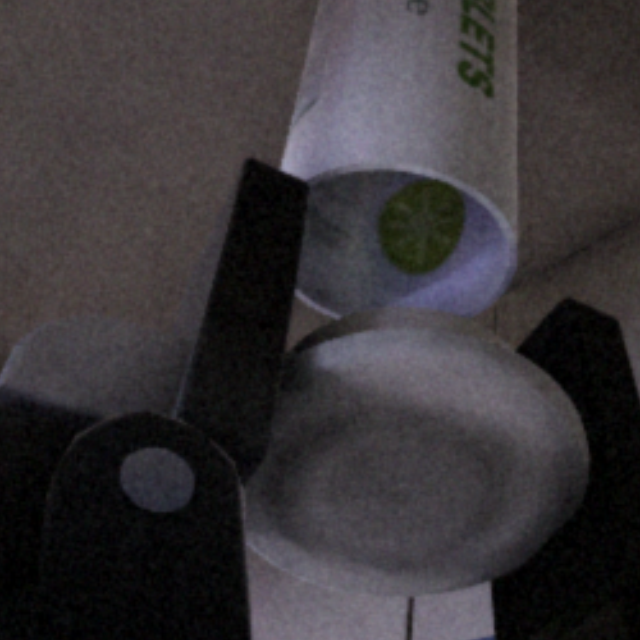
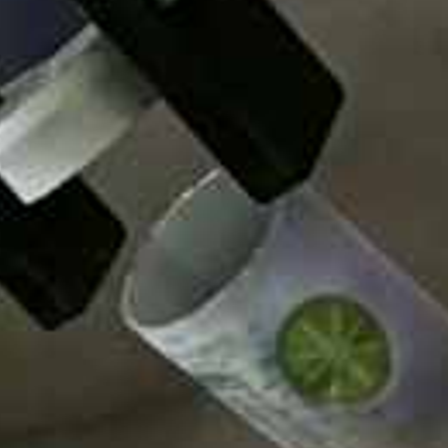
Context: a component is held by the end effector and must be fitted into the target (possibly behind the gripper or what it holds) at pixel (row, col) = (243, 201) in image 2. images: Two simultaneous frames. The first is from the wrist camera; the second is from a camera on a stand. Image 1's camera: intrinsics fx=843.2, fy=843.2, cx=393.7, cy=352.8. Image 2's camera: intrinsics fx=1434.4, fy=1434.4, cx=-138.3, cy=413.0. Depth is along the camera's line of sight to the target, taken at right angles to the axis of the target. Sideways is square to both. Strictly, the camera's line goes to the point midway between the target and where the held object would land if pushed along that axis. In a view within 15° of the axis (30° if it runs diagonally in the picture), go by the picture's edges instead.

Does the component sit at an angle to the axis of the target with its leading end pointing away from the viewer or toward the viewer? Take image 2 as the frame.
Toward

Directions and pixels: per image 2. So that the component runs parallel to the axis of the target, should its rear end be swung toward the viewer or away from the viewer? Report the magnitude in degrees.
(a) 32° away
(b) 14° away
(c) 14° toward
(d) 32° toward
c
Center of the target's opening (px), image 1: (391, 257)
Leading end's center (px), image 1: (400, 412)
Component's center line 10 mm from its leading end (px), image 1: (403, 486)
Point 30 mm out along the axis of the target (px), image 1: (365, 488)
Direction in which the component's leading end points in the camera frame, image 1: [-0.02, -0.64, 0.77]
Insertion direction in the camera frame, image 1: [0.08, -0.82, 0.56]
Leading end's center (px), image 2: (104, 132)
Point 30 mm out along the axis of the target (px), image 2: (42, 109)
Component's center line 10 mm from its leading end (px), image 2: (54, 74)
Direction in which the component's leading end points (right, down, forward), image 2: [0.67, 0.73, 0.15]
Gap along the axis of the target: 0.0214 m
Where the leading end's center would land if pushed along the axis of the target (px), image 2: (215, 228)
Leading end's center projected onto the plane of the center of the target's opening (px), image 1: (414, 256)
